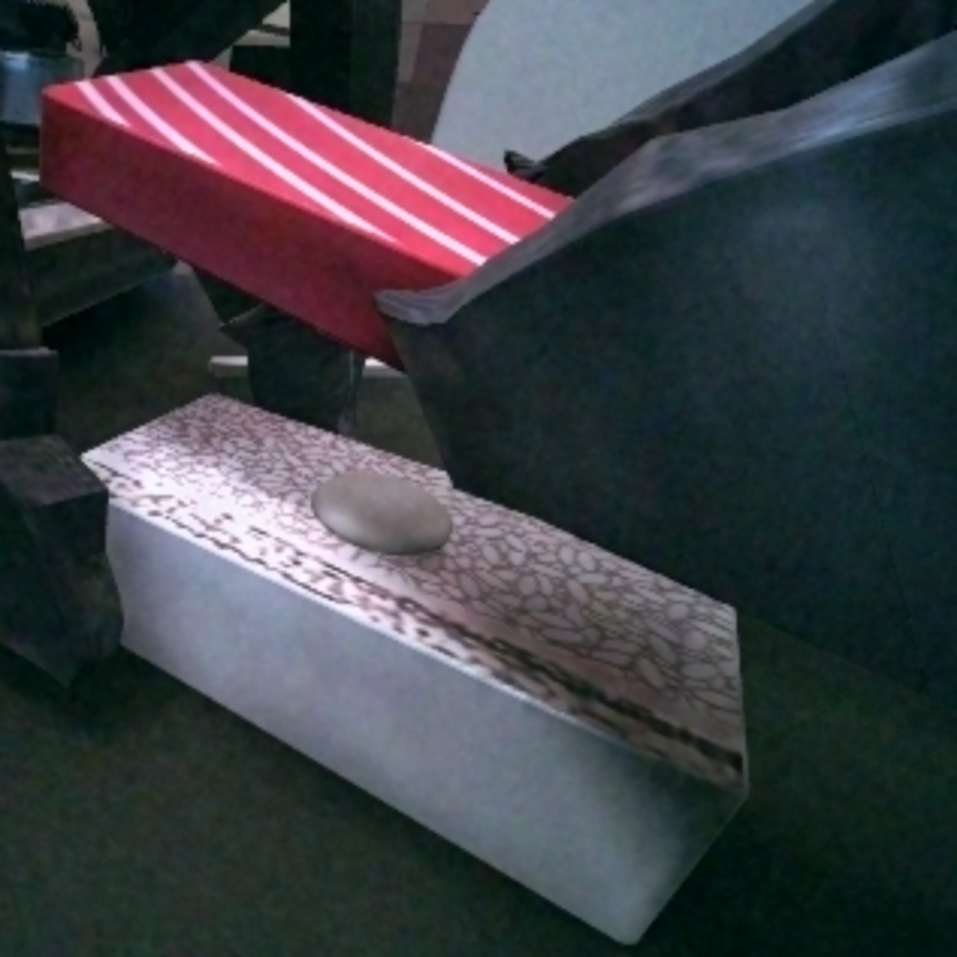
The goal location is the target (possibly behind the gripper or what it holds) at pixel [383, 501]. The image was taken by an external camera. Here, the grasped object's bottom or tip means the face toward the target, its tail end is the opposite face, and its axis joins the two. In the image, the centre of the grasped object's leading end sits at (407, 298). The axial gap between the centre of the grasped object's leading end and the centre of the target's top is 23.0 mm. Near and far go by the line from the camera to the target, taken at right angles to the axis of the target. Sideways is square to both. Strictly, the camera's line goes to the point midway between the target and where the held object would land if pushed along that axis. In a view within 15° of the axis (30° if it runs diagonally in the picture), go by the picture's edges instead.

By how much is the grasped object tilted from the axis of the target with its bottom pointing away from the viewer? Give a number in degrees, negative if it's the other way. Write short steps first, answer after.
If it were straight, the grasped object would be seen about 78° from end-on
It's seen about 64° from end-on
Its tail end leans 78 - 64 = 14° toward the viewer, so its bottom points away from the viewer
=> 14

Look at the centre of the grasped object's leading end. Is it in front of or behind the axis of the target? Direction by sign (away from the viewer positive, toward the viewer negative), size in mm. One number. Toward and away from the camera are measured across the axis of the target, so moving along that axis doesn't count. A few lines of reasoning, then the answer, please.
Bottom at (407, 298), target at (383, 501)
Gap along the axis ≈ 23.0 mm
Pushed straight on, it lands at (356, 503)
Its miss has a component of 8.0 px toward the viewer
Scale that way ≈ 4.18 px/mm
Offset = 8.0 / 4.18 = 1.9 mm
=> -1.9

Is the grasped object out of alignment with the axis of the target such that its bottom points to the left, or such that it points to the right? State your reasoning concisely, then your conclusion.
Bottom at (407, 298)
10 mm back along its center line: (449, 195)
If it were straight, that would be at (435, 187)
The difference has a component of 16.4 px to the right
At about 11.89 px/mm, that's 16.4 / 11.89 = 1.4 mm
Its tail end leans asin(1.4 / 10) = 8° that way, so its bottom points to the left
=> Left
